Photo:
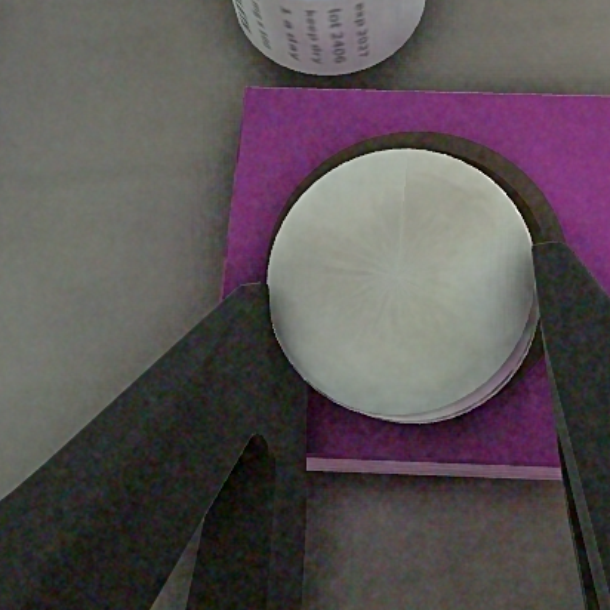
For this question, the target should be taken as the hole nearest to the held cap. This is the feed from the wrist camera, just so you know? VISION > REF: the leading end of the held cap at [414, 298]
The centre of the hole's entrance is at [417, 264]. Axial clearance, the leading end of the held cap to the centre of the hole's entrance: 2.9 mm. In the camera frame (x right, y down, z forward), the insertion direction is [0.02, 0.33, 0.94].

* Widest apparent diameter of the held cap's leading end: 247 px
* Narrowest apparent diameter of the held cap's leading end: 239 px
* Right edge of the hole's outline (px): [548, 268]
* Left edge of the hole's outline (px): [287, 261]
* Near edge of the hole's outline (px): [413, 394]
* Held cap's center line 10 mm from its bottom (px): [399, 281]
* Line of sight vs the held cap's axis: 13°
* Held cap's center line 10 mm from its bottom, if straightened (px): [415, 267]
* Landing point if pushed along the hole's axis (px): [414, 306]
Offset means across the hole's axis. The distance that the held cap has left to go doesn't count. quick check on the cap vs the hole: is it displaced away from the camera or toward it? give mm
toward the camera, 5.1 mm
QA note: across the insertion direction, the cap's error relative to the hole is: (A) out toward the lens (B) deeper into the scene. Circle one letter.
A
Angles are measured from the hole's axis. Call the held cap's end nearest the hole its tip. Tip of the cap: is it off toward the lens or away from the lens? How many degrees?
Away from the lens, 8°
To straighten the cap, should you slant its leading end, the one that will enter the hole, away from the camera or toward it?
toward
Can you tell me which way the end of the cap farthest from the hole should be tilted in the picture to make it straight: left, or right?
Right
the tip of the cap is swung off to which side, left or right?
right
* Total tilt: 12°
